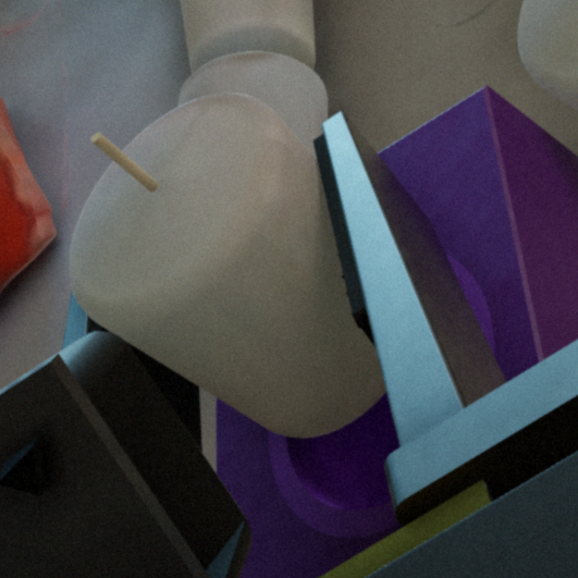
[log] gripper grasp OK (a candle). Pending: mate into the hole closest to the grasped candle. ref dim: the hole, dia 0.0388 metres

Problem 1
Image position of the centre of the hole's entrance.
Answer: (374, 383)
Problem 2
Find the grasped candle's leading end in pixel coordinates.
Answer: (336, 341)
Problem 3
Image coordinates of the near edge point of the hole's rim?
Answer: (456, 428)
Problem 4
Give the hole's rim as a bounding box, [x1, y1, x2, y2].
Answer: [285, 268, 473, 509]
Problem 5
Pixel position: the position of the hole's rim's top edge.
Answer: (429, 272)
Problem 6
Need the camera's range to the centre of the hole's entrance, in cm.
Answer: 20.9 cm
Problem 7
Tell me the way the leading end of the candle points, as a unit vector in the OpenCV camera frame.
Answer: [0.58, 0.61, 0.54]
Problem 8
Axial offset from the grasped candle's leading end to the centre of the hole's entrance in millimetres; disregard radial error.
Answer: 6.2 mm
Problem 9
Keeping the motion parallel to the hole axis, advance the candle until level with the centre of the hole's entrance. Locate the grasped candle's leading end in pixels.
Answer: (361, 354)
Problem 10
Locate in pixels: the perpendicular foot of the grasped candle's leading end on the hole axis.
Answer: (348, 370)
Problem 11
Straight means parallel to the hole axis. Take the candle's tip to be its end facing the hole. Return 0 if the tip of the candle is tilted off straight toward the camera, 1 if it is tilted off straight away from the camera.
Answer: 1
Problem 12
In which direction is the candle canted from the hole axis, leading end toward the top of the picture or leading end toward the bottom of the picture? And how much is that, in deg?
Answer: Down, 9 degrees
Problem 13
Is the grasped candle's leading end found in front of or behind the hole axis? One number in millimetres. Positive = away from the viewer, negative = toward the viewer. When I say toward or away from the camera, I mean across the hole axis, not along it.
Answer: 5.6
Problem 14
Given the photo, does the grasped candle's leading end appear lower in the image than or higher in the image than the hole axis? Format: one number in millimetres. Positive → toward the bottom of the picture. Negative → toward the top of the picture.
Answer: -3.1
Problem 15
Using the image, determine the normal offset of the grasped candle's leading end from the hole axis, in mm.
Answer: 6.4 mm
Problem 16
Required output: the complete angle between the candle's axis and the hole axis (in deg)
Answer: 9 degrees
